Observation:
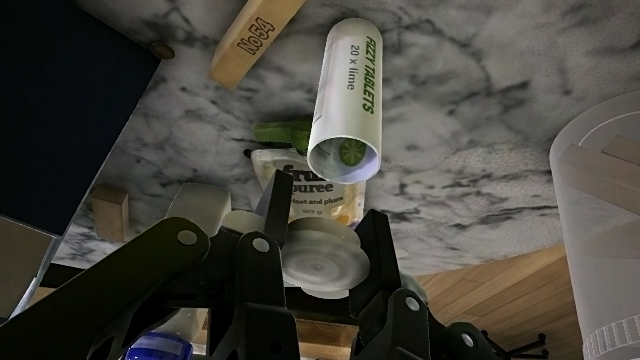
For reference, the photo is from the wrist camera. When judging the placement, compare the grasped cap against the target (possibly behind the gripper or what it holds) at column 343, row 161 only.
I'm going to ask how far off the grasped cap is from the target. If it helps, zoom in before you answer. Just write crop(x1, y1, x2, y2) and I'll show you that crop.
crop(230, 90, 440, 300)
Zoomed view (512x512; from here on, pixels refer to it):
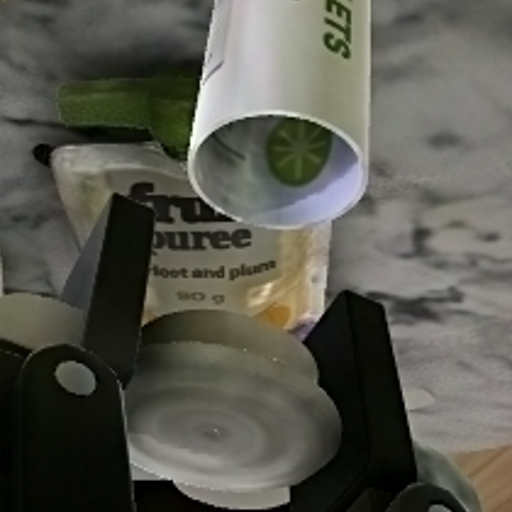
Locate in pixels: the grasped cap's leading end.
(223, 366)
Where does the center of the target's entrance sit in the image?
(277, 173)
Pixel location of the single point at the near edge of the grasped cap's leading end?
(227, 311)
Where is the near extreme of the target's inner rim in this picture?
(284, 114)
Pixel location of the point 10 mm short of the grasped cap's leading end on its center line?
(212, 427)
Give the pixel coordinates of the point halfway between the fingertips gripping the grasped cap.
(223, 290)
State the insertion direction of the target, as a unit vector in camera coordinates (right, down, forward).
[0.10, -0.79, 0.61]
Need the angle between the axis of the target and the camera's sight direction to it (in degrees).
50
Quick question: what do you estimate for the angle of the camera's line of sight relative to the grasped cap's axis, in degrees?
58
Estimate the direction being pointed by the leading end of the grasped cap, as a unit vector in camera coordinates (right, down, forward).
[0.15, -0.74, 0.65]
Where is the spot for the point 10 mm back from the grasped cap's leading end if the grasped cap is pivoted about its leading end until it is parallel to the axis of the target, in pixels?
(215, 430)
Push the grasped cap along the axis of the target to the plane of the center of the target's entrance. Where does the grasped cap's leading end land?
(244, 178)
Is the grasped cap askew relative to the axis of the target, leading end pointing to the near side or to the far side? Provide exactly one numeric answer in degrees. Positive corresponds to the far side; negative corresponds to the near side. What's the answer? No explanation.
4
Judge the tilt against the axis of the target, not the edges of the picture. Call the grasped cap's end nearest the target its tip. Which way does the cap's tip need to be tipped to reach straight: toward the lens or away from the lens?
Toward the lens, by 4°.
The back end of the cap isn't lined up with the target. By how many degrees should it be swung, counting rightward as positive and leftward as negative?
+3°
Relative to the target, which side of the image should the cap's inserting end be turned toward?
Left
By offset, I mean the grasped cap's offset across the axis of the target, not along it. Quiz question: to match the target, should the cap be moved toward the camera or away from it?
Toward it
